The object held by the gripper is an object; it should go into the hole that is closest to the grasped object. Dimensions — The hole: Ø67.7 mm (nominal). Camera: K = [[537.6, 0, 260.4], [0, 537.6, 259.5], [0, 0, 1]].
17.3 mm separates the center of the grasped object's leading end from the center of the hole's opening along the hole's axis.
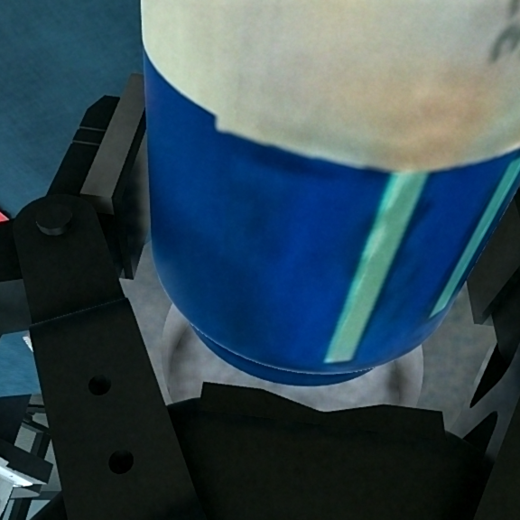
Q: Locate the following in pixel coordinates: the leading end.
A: [294, 287]
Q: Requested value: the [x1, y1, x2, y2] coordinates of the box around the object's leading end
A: [180, 214, 405, 386]
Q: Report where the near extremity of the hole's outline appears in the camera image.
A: [264, 476]
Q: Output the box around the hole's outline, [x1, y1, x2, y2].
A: [161, 237, 423, 480]
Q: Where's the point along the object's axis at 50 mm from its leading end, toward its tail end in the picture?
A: [338, 97]
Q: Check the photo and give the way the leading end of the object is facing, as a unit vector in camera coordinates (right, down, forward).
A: [-0.11, 0.70, 0.71]
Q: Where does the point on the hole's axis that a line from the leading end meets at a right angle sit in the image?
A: [300, 310]
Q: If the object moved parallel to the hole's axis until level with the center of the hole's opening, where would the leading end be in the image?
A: [287, 321]
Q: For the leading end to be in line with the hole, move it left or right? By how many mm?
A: right, 2.7 mm
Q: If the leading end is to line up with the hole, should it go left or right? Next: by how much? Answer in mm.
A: right, 2.7 mm
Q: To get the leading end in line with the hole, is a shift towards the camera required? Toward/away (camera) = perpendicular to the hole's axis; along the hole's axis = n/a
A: yes
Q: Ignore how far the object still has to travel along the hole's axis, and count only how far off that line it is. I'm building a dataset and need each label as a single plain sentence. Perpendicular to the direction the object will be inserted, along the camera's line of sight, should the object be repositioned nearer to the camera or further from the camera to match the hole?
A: It should be repositioned nearer to the camera.
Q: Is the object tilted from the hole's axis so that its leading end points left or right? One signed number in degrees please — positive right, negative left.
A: -1
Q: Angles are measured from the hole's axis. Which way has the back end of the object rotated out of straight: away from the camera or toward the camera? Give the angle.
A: Away from the camera, 11°
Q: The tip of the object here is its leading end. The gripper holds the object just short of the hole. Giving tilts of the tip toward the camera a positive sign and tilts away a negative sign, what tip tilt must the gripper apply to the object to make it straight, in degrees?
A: -11°
